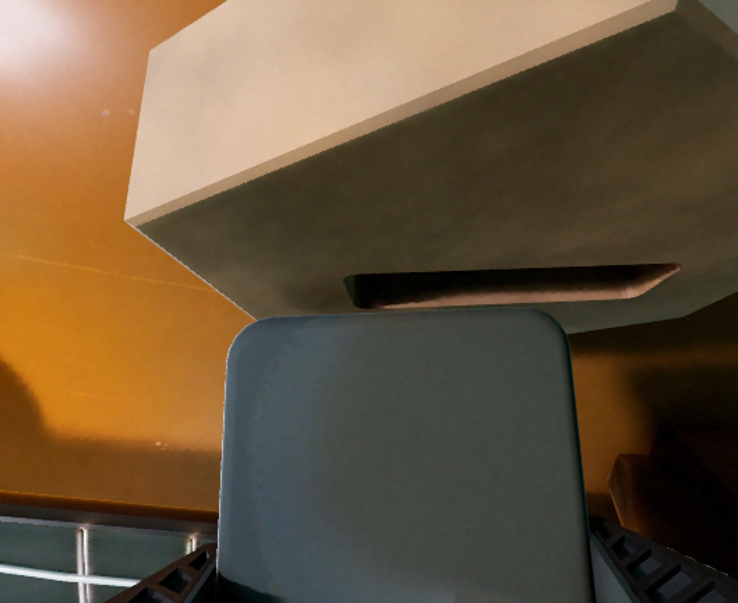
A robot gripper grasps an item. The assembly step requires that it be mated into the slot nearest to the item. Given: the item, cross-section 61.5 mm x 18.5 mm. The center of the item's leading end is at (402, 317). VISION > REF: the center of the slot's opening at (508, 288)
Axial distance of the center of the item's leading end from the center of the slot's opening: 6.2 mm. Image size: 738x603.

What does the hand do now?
Tilt the item's rear end 4.8° toward the camera, pivoting on its leading end. Shift the item 2.19 cm right and 0.55 cm away from the camera. Then guide it straight in.

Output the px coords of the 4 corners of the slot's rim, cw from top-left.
(340, 274), (690, 262), (635, 298), (355, 309)

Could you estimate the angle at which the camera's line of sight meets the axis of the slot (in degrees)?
72.4

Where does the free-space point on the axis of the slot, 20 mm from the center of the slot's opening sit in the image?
(517, 383)

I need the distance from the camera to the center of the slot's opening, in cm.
9.9 cm

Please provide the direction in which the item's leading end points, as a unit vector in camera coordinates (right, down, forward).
[-0.05, -0.98, 0.20]

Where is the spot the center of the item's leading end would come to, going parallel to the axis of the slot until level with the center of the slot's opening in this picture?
(401, 287)

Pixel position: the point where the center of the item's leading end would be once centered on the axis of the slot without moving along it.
(511, 316)

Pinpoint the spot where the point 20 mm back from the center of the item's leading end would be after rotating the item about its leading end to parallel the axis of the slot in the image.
(405, 422)
